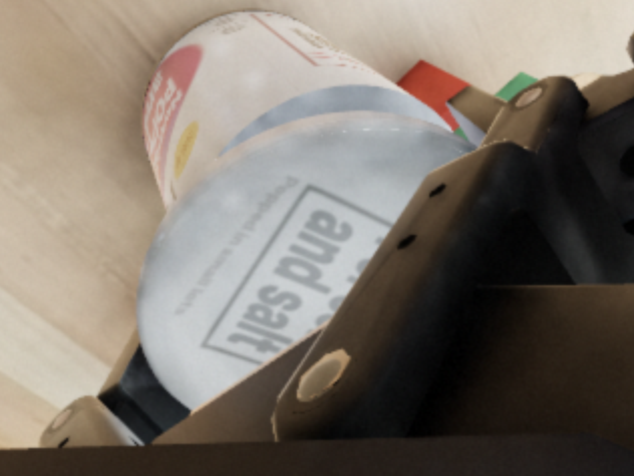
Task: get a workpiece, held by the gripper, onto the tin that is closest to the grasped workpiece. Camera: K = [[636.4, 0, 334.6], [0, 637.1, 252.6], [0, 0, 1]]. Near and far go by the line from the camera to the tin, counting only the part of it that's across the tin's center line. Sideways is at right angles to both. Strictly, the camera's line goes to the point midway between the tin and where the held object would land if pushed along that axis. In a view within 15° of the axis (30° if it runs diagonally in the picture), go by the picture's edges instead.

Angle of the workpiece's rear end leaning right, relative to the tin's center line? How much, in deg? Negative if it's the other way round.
-11
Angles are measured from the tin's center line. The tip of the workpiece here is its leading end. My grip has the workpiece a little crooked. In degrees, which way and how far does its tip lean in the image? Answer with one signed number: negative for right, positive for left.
-11°
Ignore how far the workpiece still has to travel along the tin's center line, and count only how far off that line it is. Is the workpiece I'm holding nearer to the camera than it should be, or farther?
It's nearer than it should be.
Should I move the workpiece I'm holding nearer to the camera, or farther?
I should move it farther.
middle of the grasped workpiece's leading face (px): (343,293)
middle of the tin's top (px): (338,236)
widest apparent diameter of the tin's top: 307 px
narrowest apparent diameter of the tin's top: 250 px
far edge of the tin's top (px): (401,325)
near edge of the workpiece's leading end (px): (233,144)
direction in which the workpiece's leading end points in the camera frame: [-0.18, -0.55, 0.81]
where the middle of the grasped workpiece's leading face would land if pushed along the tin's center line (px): (301,231)
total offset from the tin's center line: 10 mm
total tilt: 11°
